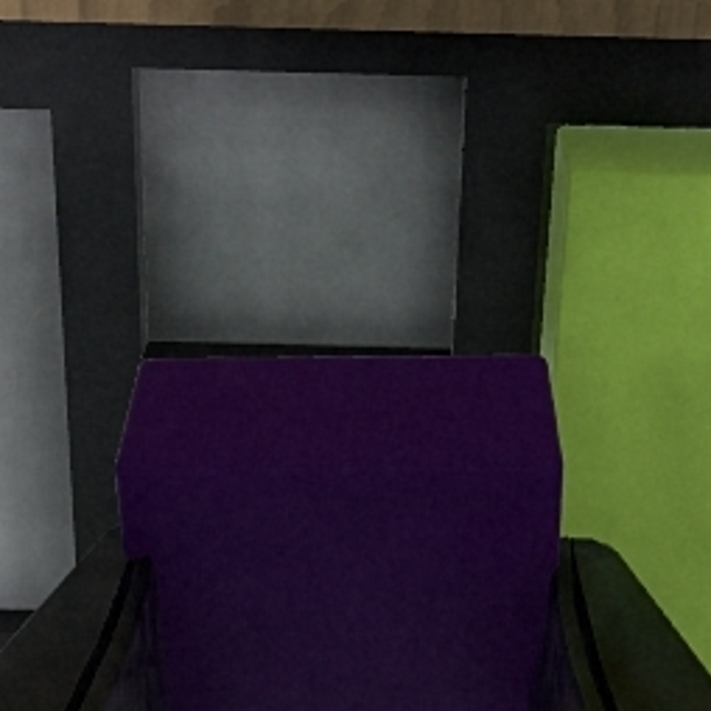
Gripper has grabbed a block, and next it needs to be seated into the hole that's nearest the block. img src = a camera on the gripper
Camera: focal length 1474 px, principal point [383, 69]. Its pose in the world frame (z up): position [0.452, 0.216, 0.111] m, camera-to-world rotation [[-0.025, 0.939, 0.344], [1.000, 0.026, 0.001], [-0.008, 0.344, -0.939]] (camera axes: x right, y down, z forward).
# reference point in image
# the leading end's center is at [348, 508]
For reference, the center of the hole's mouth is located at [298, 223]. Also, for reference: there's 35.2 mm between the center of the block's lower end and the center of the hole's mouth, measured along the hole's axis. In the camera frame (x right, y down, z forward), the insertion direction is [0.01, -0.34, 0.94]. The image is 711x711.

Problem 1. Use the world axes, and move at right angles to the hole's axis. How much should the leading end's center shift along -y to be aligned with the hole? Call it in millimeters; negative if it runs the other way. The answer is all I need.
5.8
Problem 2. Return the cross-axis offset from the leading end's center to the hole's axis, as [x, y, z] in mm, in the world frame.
[-4.8, -5.8, 0.0]
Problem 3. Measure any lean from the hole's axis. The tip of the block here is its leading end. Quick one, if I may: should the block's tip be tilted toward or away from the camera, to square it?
Away
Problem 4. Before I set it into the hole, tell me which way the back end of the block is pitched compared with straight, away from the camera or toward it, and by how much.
Away from the camera by 6.0°
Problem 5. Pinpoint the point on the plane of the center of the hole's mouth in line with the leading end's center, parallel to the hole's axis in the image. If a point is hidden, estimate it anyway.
[359, 272]
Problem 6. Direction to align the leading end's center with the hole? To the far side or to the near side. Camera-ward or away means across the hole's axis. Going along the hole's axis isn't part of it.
Near side
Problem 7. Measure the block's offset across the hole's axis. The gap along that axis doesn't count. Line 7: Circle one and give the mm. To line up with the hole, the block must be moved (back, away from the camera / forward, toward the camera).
Forward, toward the camera, 4.4 mm
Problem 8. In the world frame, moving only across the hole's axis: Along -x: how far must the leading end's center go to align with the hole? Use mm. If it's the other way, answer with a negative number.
4.8
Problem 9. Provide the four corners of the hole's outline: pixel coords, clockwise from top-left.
[129, 67], [467, 76], [453, 369], [140, 360]
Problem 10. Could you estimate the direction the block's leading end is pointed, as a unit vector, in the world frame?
[-0.11, -0.01, -0.99]
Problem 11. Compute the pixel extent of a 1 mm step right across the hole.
10.9
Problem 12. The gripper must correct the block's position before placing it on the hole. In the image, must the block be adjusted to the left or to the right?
To the left
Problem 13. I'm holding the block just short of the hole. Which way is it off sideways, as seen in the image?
Right.
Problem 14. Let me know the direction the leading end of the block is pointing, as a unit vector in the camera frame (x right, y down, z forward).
[0.00, -0.44, 0.90]
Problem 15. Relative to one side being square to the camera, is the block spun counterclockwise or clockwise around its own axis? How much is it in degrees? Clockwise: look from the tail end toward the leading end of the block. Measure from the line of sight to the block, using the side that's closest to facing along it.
2.9 degrees counterclockwise
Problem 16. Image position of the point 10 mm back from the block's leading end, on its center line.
[344, 618]
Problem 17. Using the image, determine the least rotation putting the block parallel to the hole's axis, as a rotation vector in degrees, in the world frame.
[0, -6, 0]
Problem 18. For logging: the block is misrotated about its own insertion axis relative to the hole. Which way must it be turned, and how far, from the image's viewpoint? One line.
clockwise 2.2 degrees
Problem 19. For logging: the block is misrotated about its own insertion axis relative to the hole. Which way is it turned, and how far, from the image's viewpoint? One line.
counterclockwise 2.2 degrees
